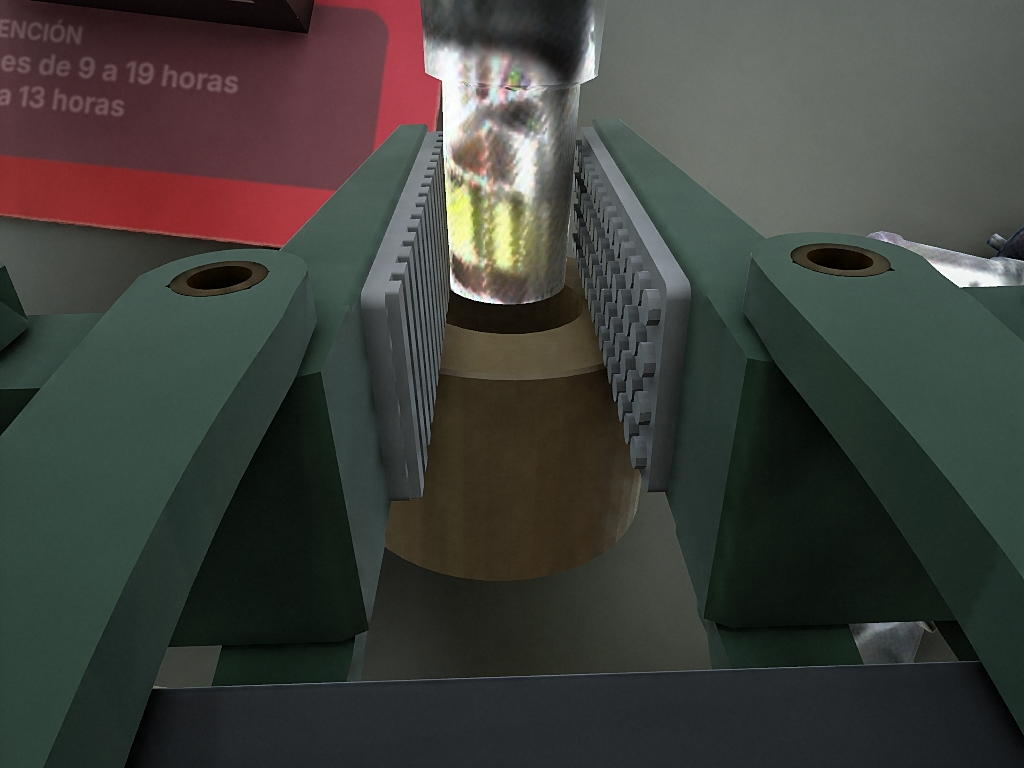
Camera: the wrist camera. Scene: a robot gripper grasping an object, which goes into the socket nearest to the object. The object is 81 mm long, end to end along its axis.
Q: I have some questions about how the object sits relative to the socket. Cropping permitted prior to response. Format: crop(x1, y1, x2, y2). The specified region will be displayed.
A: crop(250, 0, 750, 500)
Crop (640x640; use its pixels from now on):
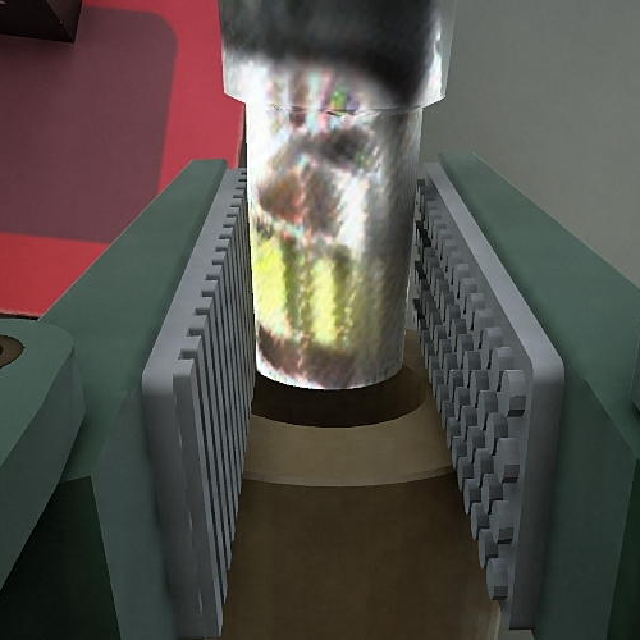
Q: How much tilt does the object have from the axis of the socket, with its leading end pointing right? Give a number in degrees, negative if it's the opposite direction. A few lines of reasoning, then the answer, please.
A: Leading end at (326, 359)
30 mm back along its center line: (332, 117)
If it were straight, that would be at (334, 116)
The difference has a component of 2.5 px left
At about 8.55 px/mm, that's 2.5 / 8.55 = 0.3 mm
Its tail end leans asin(0.3 / 30) = 1° that way, so its leading end points right
=> 1
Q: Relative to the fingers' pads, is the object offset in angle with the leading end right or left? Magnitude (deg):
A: left, 3°
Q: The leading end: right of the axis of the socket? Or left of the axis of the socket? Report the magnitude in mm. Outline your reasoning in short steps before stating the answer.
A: Leading end at (326, 359), socket at (323, 382)
Gap along the axis ≈ 0.9 mm
Pushed straight in, it lands at (326, 365)
Its miss has a component of 2.9 px right
Scale that way ≈ 7.64 px/mm
Offset = 2.9 / 7.64 = 0.4 mm
=> right, 0.4 mm
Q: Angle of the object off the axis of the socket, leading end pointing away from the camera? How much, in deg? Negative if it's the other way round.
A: 1
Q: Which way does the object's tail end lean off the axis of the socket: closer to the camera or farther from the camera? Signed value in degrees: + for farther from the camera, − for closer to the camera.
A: -1
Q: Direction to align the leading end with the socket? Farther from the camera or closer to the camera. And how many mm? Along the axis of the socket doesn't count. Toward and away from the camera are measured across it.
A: closer, 6.3 mm
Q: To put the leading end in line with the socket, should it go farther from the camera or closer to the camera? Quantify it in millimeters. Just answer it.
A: closer, 6.3 mm
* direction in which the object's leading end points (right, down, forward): [-0.03, 0.87, 0.50]
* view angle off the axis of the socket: 68°
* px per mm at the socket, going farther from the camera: 3.0
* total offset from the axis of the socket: 6.3 mm
